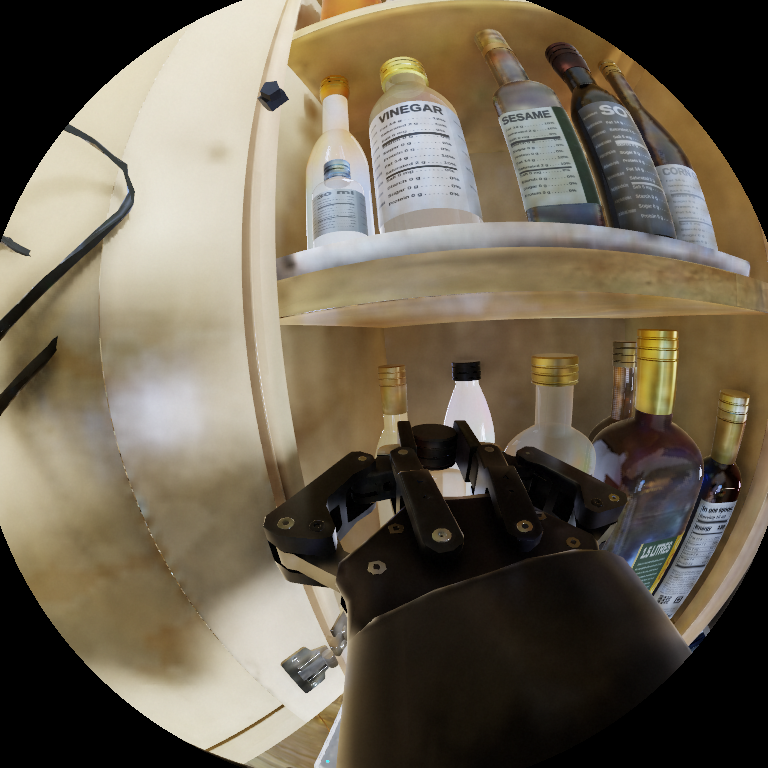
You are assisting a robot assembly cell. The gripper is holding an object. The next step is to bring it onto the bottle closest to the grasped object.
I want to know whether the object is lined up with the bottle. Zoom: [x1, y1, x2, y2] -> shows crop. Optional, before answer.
[390, 400, 500, 510]
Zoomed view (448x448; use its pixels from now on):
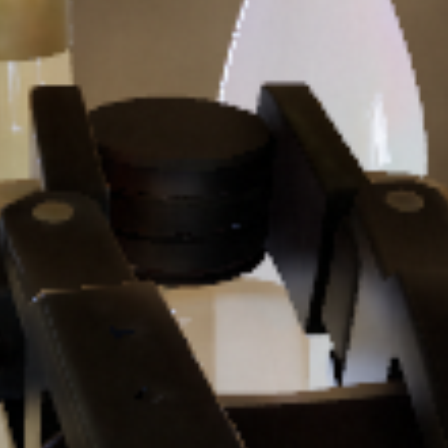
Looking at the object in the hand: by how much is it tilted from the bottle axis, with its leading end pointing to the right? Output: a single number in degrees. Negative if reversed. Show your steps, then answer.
Leading end at [169, 243]
10 mm back along its center line: [173, 182]
If it were straight, that would be at [166, 182]
The difference has a component of 6.1 px to the right
At about 6.78 px/mm, that's 6.1 / 6.78 = 0.9 mm
Its top leans asin(0.9 / 10) = 5° that way, so its leading end points to the left
So: -5
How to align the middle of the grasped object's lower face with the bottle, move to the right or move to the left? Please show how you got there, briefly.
Leading end at [169, 243], bottle at [229, 313]
Gap along the axis ≈ 12.3 mm
Pushed straight on, it lands at [171, 314]
Its miss has a component of 58.3 px to the left
Scale that way ≈ 6.49 px/mm
Offset = 58.3 / 6.49 = 9.0 mm
So: Right
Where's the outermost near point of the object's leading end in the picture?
[167, 289]
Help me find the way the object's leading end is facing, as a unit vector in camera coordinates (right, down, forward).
[0.00, 0.98, 0.18]
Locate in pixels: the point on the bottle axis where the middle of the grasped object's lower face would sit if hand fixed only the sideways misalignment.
[228, 241]
